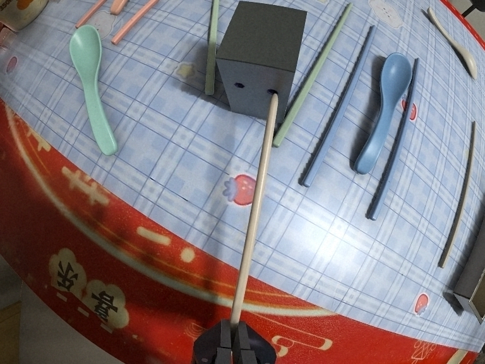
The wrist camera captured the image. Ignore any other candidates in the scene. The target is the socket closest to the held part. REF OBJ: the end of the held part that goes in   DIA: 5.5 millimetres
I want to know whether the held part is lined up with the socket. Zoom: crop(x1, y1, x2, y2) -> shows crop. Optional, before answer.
crop(240, 60, 340, 160)
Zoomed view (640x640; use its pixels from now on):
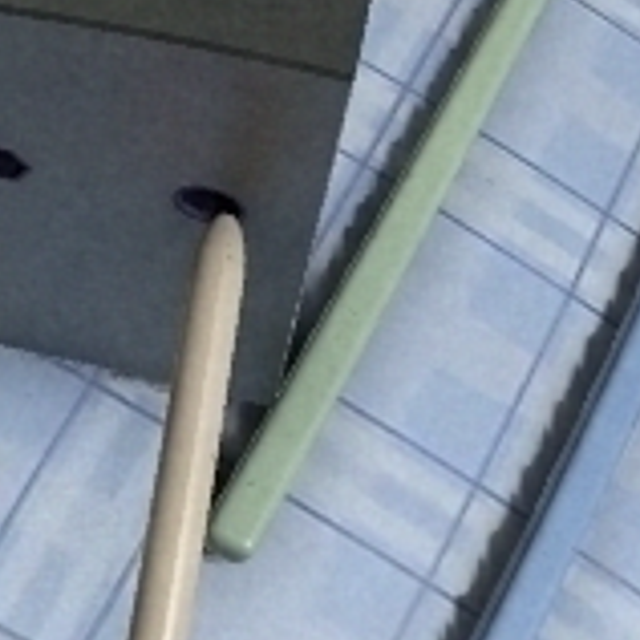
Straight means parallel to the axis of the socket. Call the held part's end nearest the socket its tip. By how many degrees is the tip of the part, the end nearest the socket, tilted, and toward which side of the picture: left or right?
5° to the left
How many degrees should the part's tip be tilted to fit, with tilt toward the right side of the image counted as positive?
5°
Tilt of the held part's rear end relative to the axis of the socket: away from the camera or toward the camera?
Away
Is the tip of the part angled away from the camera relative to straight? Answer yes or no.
no
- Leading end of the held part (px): (226, 213)
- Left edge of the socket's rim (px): (178, 198)
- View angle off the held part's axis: 69°
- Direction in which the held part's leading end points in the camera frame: [0.17, -0.98, -0.04]
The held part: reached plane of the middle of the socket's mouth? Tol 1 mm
Yes
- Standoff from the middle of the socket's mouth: 0.3 mm
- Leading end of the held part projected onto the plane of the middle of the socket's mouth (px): (227, 211)
